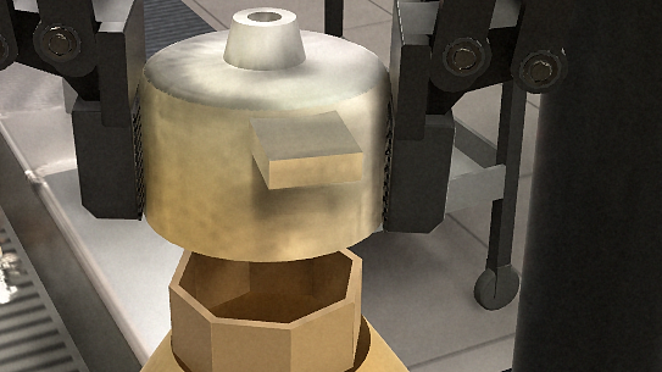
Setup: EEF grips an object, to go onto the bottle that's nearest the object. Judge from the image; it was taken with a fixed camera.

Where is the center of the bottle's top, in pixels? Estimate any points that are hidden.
(267, 272)
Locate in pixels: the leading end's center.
(264, 210)
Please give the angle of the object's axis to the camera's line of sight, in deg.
64
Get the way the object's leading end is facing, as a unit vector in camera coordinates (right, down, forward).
[0.00, 0.91, 0.40]
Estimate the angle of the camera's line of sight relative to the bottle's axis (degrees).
56
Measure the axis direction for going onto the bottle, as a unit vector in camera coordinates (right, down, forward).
[0.02, 0.88, 0.48]
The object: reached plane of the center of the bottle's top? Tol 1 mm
no
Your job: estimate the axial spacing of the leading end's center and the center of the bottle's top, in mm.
13
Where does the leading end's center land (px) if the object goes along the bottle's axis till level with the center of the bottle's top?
(266, 278)
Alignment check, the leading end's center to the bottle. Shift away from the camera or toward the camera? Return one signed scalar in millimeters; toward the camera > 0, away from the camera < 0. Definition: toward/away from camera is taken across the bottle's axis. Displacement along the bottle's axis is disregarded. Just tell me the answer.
-2
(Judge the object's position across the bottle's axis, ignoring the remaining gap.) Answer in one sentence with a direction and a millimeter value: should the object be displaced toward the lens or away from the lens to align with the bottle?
It should be displaced 2 mm away from the lens.
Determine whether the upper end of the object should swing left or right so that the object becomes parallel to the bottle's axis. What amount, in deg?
1° left
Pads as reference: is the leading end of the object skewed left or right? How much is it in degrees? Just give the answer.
1° right
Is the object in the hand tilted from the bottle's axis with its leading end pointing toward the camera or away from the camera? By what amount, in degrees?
5° toward
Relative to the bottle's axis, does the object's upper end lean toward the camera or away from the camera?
away
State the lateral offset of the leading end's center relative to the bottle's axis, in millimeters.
2
